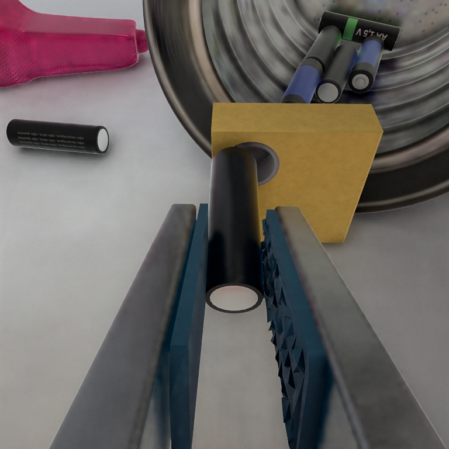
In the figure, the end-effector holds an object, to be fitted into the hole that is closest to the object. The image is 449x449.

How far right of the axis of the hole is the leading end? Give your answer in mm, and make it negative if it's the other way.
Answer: -5.3
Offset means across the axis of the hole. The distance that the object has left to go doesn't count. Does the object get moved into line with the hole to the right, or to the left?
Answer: right
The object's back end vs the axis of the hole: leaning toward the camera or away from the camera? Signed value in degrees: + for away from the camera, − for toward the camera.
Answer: 0
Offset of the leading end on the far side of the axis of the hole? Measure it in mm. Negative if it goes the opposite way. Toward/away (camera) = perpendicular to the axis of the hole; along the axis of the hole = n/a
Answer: -2.8
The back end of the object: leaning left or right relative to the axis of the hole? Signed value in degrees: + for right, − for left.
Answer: 0
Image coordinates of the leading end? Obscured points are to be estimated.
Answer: (233,161)
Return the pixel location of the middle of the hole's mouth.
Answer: (250,165)
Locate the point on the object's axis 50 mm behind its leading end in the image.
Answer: (233,297)
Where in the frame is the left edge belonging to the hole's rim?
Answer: (226,166)
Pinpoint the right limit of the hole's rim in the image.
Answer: (274,165)
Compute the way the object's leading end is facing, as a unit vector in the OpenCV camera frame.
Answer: [0.02, -0.74, 0.67]
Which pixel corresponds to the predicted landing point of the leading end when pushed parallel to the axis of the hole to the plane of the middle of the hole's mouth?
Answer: (233,159)
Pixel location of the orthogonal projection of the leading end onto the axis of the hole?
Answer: (250,167)
